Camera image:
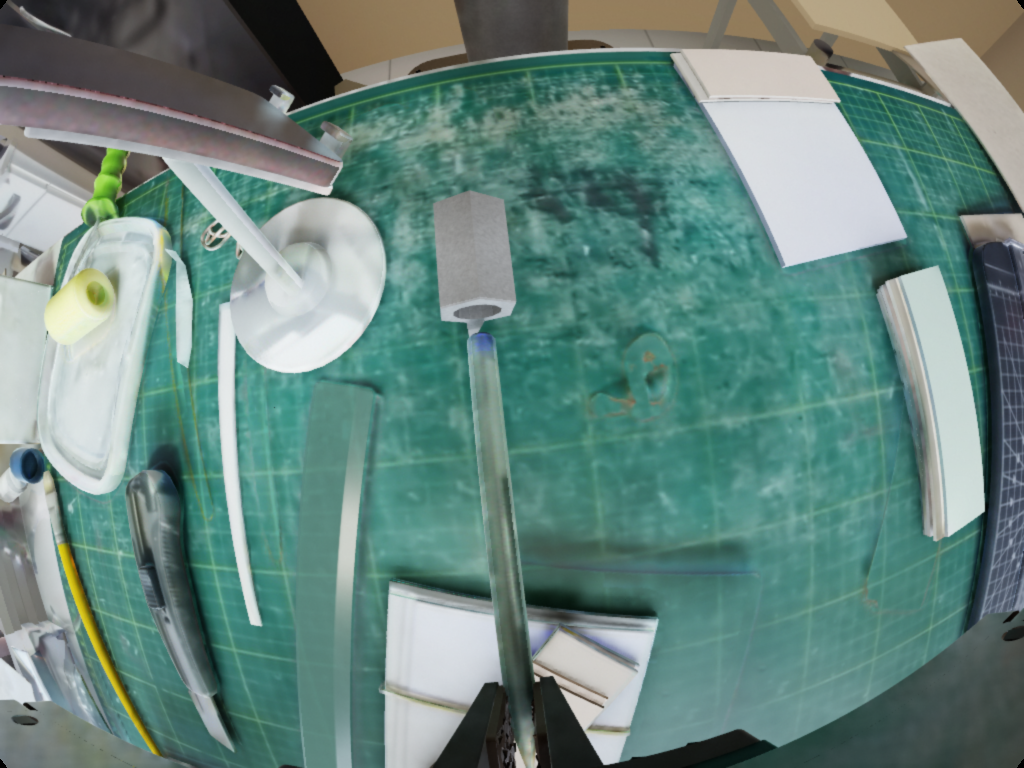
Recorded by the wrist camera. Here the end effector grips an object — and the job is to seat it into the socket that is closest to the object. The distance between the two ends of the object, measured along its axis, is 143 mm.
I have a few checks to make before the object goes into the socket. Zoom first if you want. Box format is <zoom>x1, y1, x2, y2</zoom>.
<zoom>400, 280, 540, 420</zoom>
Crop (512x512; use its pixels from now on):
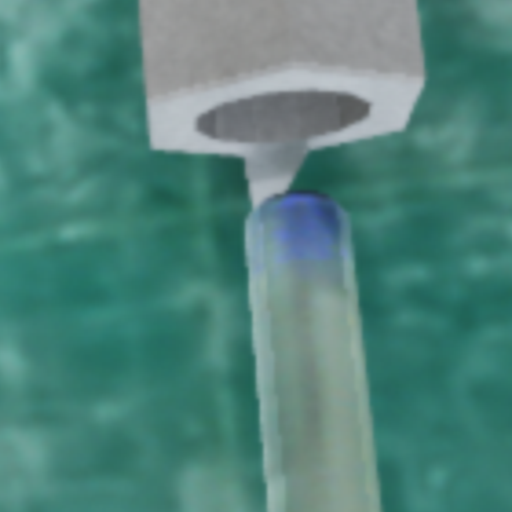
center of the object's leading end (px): [295, 209]
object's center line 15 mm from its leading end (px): [310, 363]
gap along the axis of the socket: 5.8 mm
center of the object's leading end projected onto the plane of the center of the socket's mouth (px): [289, 148]
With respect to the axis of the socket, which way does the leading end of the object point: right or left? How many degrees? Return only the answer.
0 deg
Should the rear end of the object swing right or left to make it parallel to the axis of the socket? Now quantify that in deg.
0 deg
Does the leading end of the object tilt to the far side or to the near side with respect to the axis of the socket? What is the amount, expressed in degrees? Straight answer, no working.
14 deg to the far side
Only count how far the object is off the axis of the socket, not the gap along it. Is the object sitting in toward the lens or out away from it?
out
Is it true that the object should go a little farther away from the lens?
No
